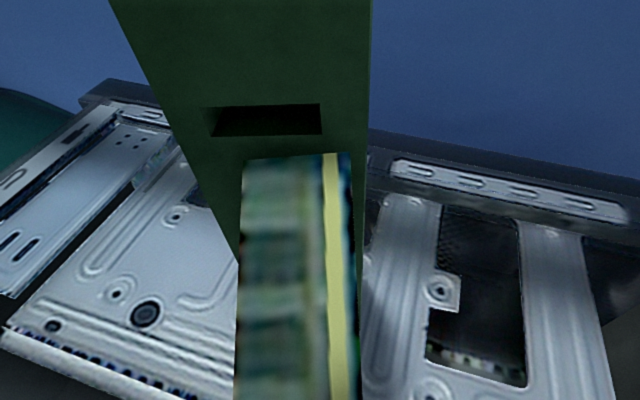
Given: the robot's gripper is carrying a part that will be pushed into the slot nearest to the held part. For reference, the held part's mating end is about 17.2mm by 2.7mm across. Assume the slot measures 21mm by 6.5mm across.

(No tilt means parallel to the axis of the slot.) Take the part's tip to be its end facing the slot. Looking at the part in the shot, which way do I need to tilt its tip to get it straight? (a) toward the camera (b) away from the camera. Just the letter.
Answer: b
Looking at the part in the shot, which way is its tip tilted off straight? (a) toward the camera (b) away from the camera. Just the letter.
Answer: a
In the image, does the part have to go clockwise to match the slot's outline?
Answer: Yes.
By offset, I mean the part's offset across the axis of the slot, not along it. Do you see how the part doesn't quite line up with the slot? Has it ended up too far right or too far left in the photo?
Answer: It's ended up too far right.
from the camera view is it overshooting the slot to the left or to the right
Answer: to the right
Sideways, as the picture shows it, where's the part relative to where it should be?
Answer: Too far right
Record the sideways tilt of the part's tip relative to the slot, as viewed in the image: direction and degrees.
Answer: Left, 11°
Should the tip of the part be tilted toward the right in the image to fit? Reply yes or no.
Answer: yes
